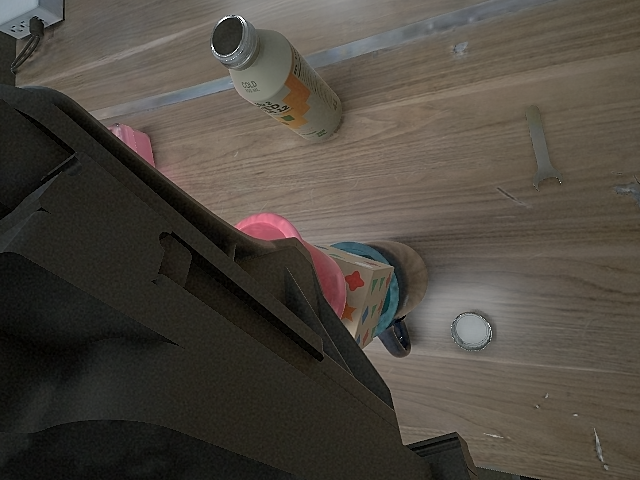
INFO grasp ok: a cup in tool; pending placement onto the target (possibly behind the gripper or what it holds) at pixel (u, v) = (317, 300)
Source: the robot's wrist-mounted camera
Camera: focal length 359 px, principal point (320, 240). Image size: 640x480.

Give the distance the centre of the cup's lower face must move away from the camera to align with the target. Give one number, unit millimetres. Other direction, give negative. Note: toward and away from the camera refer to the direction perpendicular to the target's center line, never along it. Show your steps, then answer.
Leading end at (308, 297), target at (317, 300)
Gap along the axis ≈ 15.0 mm
Pushed straight on, it lands at (318, 294)
Its miss has a component of 2.8 px nearer to the camera
Scale that way ≈ 1.5 px/mm
Offset = 2.8 / 1.5 = 1.9 mm
So: +1.9
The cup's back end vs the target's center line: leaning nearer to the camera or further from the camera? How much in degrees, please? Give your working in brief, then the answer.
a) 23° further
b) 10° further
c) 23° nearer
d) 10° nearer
Leading end at (308, 297)
10 mm back along its center line: (296, 294)
If it were straight, that would be at (300, 299)
The difference has a component of 2.8 px further from the camera
At about 1.63 px/mm, that's 2.8 / 1.63 = 1.7 mm
Its back end leans asin(1.7 / 10) = 10° that way, so its leading end points nearer to the camera
So: b
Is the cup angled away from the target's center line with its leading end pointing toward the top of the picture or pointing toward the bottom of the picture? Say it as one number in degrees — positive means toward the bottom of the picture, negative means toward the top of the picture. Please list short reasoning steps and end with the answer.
Leading end at (308, 297)
10 mm back along its center line: (296, 294)
If it were straight, that would be at (300, 299)
The difference has a component of 5.8 px toward the top of the picture
At about 1.85 px/mm, that's 5.8 / 1.85 = 3.1 mm
Its back end leans asin(3.1 / 10) = 18° that way, so its leading end points toward the bottom of the picture
So: +18
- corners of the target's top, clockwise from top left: (290, 242), (374, 270), (347, 363), (267, 327)
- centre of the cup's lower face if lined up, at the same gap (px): (306, 303)
